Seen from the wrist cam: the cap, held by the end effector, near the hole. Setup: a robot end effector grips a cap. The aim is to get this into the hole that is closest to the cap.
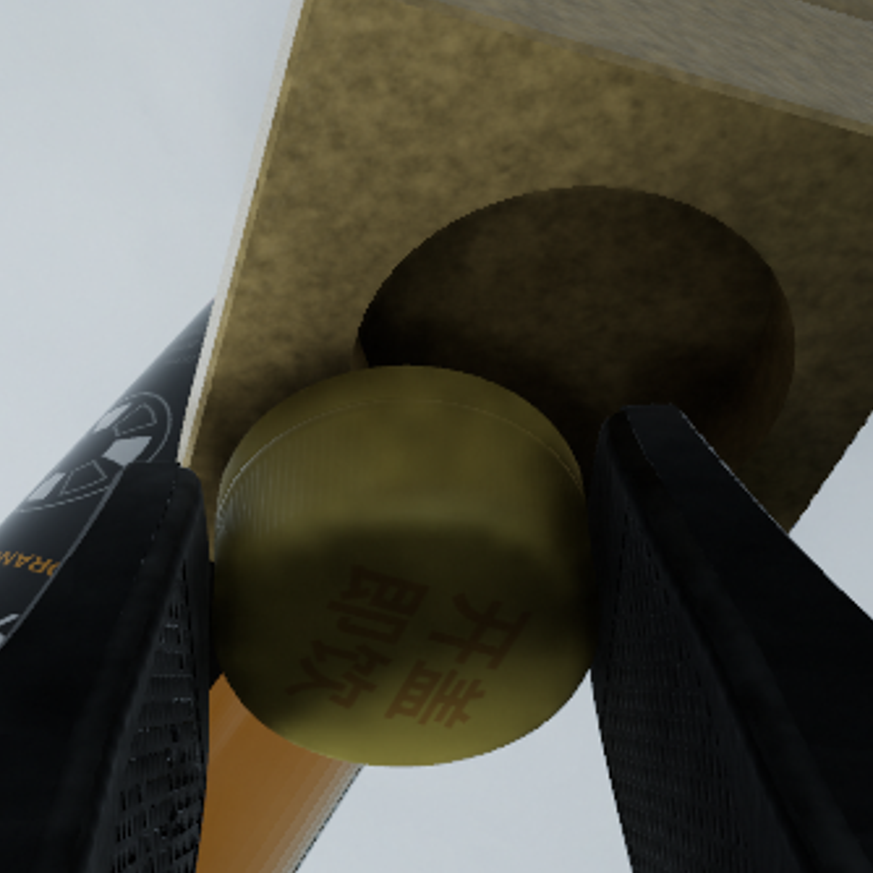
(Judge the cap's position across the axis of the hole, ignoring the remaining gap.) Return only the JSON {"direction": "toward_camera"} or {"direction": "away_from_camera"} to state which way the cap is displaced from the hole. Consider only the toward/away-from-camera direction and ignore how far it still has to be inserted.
{"direction": "away_from_camera"}

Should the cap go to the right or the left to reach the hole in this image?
The right

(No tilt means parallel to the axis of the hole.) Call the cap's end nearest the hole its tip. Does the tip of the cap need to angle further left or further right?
Further right

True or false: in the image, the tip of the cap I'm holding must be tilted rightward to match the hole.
True
